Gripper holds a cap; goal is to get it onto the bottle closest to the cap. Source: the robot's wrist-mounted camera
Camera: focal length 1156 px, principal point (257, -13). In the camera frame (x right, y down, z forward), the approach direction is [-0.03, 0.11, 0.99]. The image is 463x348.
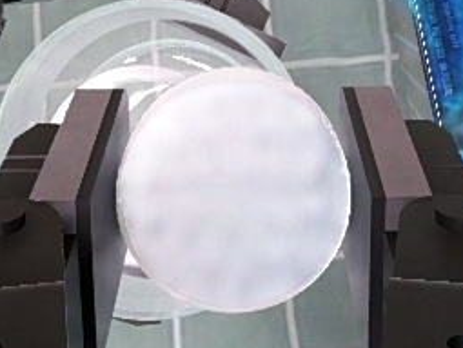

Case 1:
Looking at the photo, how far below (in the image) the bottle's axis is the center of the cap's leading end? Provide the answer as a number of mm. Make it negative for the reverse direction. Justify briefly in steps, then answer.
Leading end at (233, 175), bottle at (134, 168)
Gap along the axis ≈ 6.3 mm
Pushed straight on, it lands at (233, 173)
Its miss has a component of 5.1 px toward the bottom of the picture
Scale that way ≈ 7.06 px/mm
Offset = 5.1 / 7.06 = 0.7 mm
Final answer: 0.7
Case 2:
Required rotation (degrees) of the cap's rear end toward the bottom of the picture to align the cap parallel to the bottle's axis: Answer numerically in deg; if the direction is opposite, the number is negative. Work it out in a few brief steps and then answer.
Leading end at (233, 175)
10 mm back along its center line: (233, 192)
If it were straight, that would be at (234, 179)
The difference has a component of 13.2 px toward the bottom of the picture
At about 7.84 px/mm, that's 13.2 / 7.84 = 1.7 mm
Its rear end leans asin(1.7 / 10) = 10° that way, so its leading end points toward the top of the picture
Final answer: -10
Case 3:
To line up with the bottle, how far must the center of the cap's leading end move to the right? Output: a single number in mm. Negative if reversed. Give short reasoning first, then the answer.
Leading end at (233, 175), bottle at (134, 168)
Gap along the axis ≈ 6.3 mm
Pushed straight on, it lands at (233, 173)
Its miss has a component of 99.0 px to the right
Scale that way ≈ 7.01 px/mm
Offset = 99.0 / 7.01 = 14.1 mm
Final answer: -14.1
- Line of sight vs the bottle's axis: 5°
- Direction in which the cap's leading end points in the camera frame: [-0.02, -0.06, 1.00]
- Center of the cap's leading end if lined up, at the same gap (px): (130, 170)
